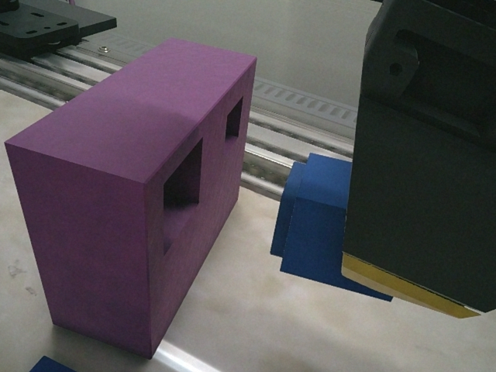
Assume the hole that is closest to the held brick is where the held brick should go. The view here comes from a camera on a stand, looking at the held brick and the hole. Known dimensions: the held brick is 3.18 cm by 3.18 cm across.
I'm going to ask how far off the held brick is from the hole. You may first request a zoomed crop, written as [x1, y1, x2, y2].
[110, 60, 370, 320]
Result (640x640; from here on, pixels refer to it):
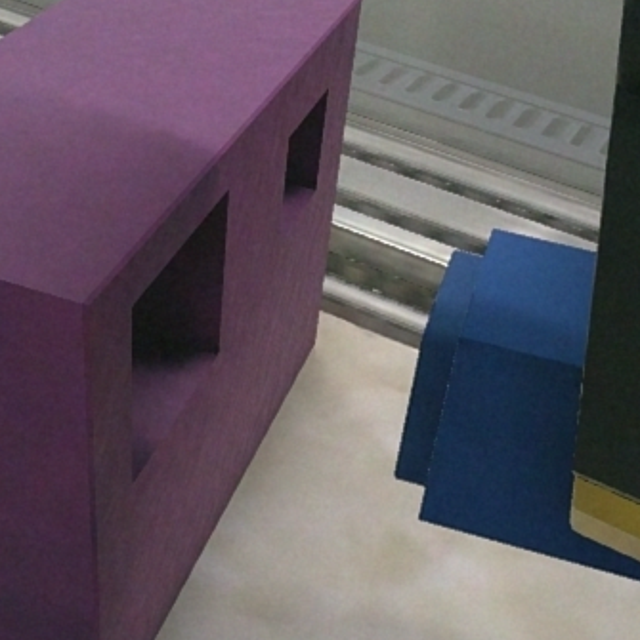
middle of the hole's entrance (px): (181, 333)
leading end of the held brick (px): (424, 361)
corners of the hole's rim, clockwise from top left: (229, 188), (218, 354), (132, 485), (131, 306)
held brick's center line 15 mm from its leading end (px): (525, 387)
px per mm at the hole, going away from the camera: 2.1
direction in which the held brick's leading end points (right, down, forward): [-0.96, -0.24, 0.15]
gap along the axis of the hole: 35 mm
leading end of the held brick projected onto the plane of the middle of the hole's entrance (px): (201, 297)
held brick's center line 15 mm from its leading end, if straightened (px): (525, 390)
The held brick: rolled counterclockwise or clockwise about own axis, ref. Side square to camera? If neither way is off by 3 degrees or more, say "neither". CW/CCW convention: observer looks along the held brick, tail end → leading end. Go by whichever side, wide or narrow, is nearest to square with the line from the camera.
counterclockwise
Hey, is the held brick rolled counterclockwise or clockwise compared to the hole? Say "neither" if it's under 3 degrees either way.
clockwise
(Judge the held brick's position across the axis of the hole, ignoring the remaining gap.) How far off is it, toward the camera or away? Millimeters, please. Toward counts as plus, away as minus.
-4 mm
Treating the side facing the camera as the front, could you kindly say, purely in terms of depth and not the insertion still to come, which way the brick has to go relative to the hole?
Toward the front
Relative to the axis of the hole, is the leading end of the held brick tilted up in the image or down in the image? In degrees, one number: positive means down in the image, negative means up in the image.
+2
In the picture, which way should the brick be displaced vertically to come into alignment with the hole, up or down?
Down
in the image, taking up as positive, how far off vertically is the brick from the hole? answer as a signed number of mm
+6 mm
